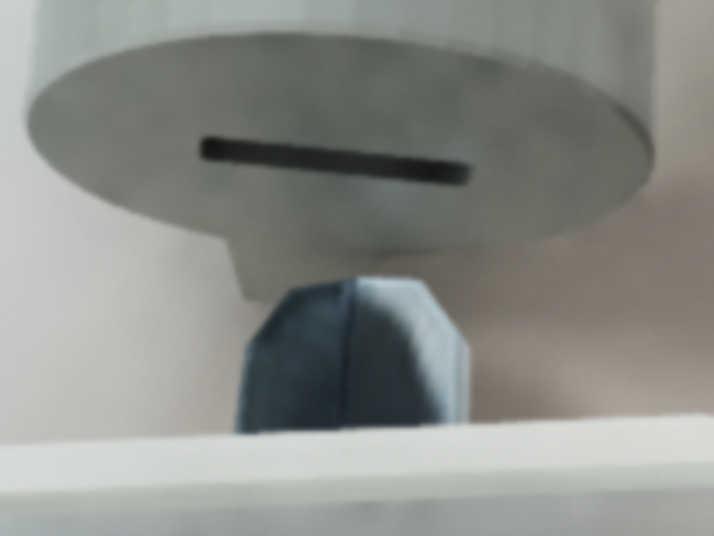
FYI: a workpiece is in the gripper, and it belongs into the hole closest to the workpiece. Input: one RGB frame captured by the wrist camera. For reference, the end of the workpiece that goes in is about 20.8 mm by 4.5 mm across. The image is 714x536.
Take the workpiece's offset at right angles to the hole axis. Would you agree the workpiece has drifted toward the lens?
No
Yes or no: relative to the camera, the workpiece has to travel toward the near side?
Yes
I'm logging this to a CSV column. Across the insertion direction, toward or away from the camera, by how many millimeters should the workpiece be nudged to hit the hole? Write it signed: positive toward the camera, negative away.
21.9
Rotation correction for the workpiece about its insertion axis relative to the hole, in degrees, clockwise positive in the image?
+24.8
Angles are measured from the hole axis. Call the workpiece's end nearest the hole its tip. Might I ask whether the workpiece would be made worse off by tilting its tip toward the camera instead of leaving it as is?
No
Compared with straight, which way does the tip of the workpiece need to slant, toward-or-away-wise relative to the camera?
Toward the camera
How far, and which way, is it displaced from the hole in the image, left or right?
2.8 mm right
